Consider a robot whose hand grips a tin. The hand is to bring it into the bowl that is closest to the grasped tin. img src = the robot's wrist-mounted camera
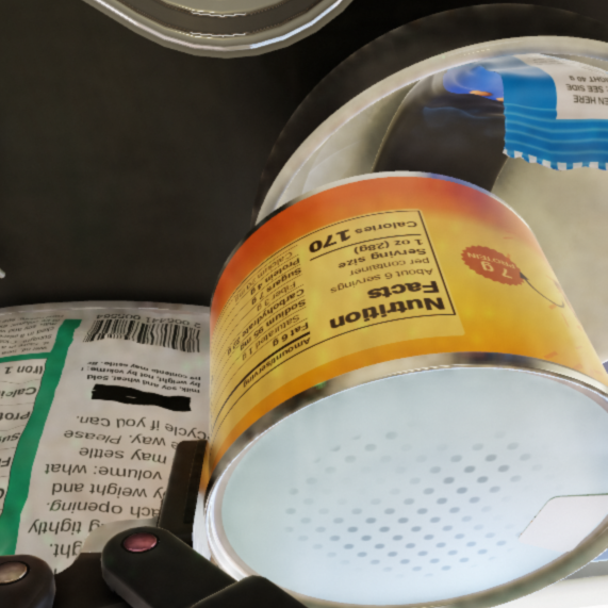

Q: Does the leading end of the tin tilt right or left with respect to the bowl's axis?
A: Left
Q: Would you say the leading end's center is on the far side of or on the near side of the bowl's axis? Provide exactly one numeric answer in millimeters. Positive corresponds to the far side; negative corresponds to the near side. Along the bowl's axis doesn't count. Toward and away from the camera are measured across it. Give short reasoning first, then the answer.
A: Leading end at [376, 317], bowl at [482, 267]
Gap along the axis ≈ 6.7 mm
Pushed straight in, it lands at [372, 299]
Its miss has a component of 0.7 px to the far side
Scale that way ≈ 2.83 px/mm
Offset = 0.7 / 2.83 = 0.2 mm
Final answer: 0.2
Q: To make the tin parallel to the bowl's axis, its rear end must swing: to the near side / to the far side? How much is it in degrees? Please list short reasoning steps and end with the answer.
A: If it were straight, the tin would be seen about 46° from end-on
It's seen about 43° from end-on
Its rear end leans 46 - 43 = 3° to the near side, so its leading end points to the far side
Final answer: Far side, 3°
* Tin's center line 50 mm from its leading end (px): [415, 480]
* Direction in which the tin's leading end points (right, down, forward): [-0.05, -0.68, 0.73]
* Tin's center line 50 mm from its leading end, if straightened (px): [411, 487]
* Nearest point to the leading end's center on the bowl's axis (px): [488, 285]
